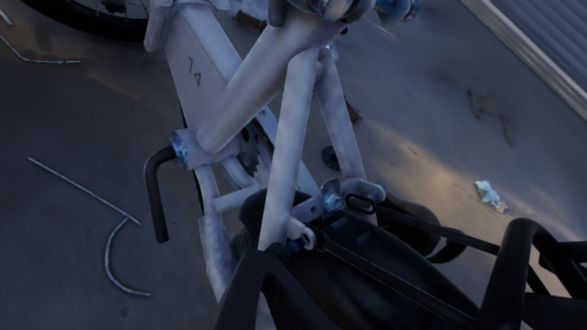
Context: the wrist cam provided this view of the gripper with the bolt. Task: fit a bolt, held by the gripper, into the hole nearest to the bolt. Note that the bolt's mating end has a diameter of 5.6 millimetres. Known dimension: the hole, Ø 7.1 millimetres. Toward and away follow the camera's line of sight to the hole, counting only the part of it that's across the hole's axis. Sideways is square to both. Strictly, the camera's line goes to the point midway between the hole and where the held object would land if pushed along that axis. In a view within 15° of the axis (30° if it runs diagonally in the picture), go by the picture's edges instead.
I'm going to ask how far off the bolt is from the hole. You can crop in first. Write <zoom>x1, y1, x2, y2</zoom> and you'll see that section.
<zoom>220, 220, 320, 320</zoom>
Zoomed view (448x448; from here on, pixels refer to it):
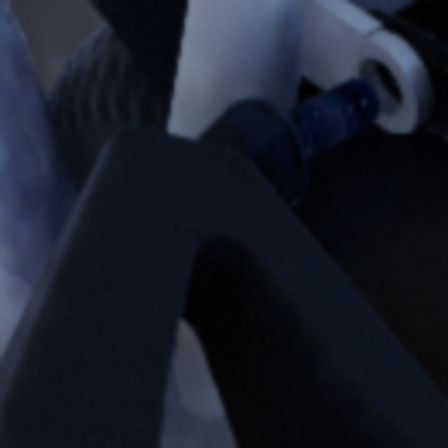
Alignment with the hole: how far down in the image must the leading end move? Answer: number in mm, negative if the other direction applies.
0
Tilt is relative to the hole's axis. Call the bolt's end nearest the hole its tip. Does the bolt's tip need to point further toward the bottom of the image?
No
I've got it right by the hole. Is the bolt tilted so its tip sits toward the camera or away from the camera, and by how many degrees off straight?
Tip away from the camera, 17°
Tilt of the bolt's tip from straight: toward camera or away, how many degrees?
Away, 17°
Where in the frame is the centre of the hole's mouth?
[380, 86]
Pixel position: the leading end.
[359, 101]
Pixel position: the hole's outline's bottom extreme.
[397, 114]
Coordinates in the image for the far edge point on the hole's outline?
[366, 96]
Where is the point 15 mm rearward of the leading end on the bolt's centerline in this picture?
[277, 145]
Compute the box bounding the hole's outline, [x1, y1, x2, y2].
[359, 58, 402, 114]
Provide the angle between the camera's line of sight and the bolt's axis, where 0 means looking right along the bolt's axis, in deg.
41°
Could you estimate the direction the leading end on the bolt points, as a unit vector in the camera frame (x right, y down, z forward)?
[0.60, -0.07, 0.80]
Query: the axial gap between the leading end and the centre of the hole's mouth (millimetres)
3 mm
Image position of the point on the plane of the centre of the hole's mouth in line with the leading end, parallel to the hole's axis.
[380, 88]
